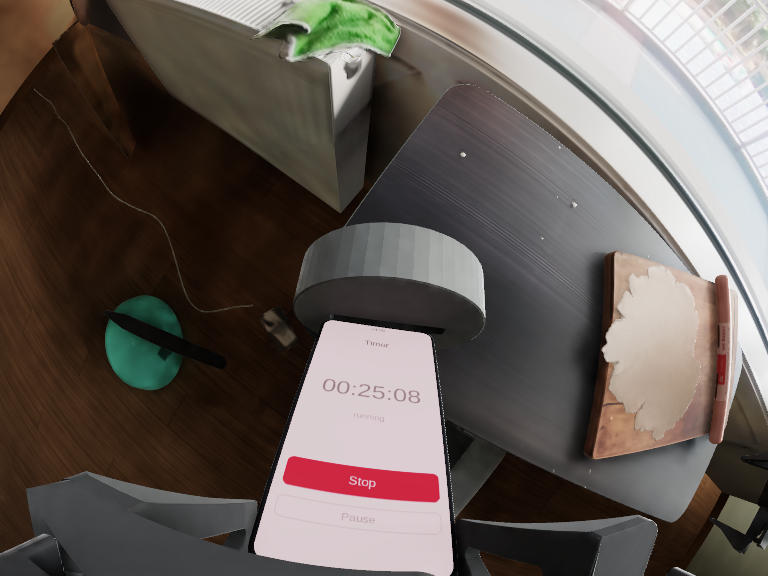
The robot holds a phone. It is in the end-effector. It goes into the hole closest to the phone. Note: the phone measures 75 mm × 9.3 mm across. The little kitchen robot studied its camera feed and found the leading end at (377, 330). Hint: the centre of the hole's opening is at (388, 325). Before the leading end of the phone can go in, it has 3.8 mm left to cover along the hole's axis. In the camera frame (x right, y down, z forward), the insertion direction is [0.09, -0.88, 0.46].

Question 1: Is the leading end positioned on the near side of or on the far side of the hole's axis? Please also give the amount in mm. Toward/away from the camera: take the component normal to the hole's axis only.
2.0 mm to the far side
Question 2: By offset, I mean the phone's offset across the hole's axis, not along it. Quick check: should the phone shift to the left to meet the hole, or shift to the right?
It should shift to the right.
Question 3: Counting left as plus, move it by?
-6.6 mm
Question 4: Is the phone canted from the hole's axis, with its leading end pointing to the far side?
yes
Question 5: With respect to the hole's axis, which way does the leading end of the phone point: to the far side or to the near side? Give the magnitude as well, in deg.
35.3 degrees to the far side
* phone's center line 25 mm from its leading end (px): (375, 353)
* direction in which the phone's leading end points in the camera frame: [0.04, -0.45, 0.89]
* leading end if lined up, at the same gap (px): (387, 330)
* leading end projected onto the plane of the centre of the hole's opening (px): (378, 325)
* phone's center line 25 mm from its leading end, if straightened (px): (374, 366)
